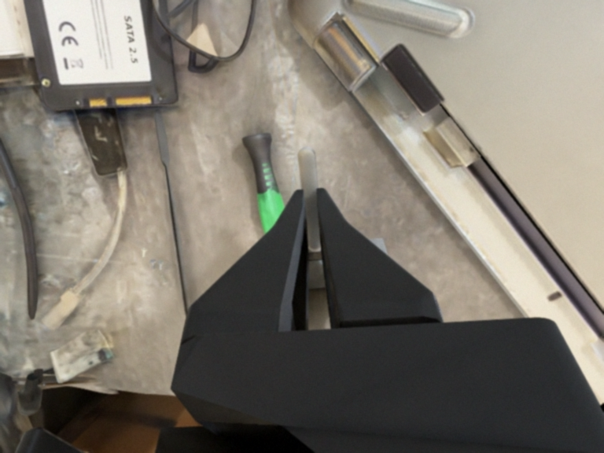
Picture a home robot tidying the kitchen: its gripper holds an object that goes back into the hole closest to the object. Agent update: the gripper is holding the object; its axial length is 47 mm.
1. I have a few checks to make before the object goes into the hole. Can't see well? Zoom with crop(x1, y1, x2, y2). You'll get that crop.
crop(260, 190, 360, 290)
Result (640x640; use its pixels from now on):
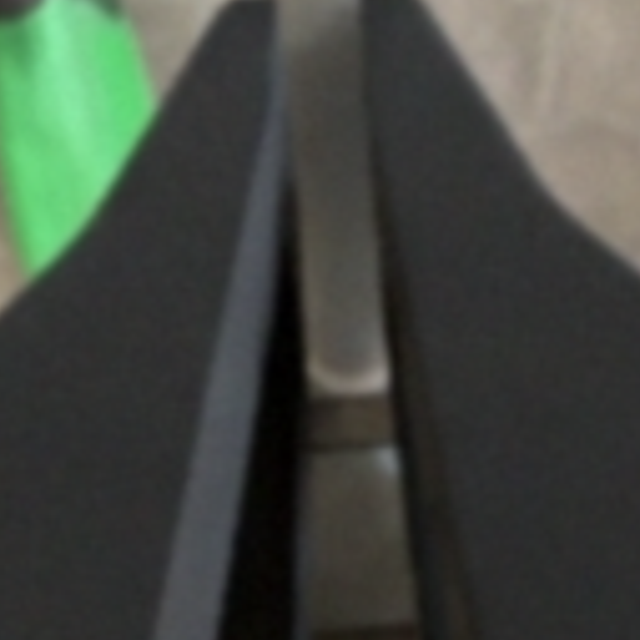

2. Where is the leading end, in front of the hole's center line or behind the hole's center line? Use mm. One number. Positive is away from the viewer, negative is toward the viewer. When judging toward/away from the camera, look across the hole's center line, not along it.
2.2

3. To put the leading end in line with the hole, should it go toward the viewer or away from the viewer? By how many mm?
2.2 mm toward

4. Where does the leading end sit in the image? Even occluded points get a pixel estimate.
(355, 394)

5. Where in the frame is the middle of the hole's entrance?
(361, 421)

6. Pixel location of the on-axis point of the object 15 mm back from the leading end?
(337, 207)

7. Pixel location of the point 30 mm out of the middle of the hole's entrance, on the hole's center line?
(314, 21)

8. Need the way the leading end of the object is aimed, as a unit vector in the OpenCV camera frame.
[0.09, 0.81, 0.58]

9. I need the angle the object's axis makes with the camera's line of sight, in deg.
50.5

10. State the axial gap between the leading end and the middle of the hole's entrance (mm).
0.5

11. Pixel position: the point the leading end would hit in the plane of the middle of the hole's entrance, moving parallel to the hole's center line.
(356, 400)
